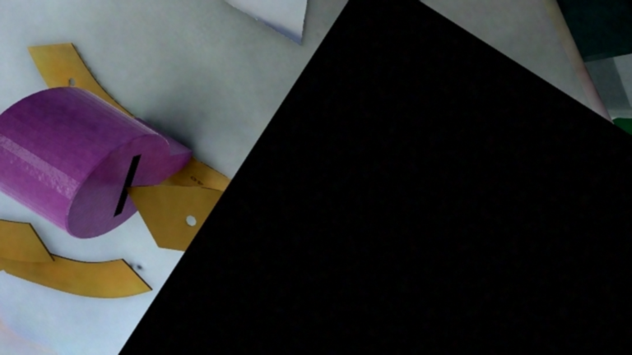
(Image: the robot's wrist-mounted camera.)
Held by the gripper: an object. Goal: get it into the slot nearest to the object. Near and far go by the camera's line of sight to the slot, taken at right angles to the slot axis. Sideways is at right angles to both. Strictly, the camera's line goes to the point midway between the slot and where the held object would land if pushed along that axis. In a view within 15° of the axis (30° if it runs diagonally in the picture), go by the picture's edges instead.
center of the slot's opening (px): [127, 186]
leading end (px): [126, 186]
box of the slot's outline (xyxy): [113, 154, 141, 217]
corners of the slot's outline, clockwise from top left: [133, 156], [141, 154], [121, 213], [113, 217]
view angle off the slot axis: 64°
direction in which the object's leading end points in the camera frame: [-0.84, -0.54, -0.01]
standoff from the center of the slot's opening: 1.7 mm
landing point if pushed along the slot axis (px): [122, 184]
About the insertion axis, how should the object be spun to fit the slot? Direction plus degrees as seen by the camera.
CCW 8°
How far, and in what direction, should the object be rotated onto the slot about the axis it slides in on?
8 degrees counterclockwise
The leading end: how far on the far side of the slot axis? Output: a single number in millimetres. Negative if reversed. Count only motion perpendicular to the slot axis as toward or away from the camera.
-3.9
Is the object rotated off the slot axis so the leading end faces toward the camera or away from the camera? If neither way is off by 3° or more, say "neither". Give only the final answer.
neither
